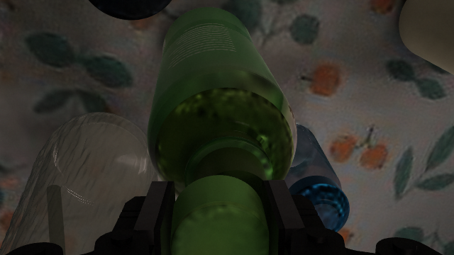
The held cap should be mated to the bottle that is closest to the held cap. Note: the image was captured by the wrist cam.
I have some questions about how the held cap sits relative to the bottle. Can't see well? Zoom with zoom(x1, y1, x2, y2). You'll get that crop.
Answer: zoom(150, 65, 340, 255)
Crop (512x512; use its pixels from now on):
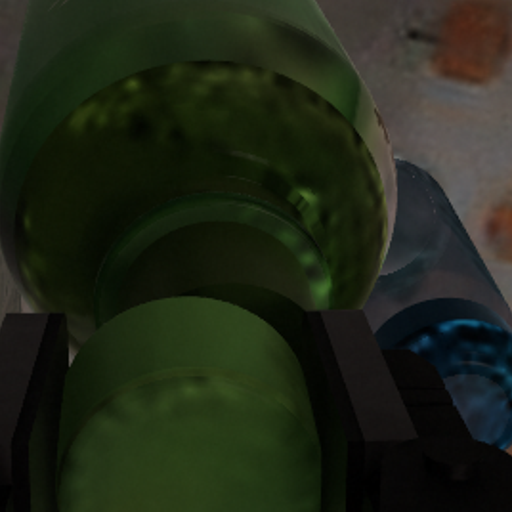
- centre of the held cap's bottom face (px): x=184, y=407
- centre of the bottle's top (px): x=225, y=377
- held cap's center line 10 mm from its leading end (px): x=188, y=453
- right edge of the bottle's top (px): x=332, y=363
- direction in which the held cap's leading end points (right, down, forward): [-0.06, -0.34, 0.94]
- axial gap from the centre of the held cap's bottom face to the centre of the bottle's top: 5.8 mm
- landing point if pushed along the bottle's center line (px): x=181, y=381
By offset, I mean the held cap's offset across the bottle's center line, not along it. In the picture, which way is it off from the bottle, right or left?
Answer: left
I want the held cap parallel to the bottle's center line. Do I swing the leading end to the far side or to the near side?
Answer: near side
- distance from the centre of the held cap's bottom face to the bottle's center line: 5.4 mm
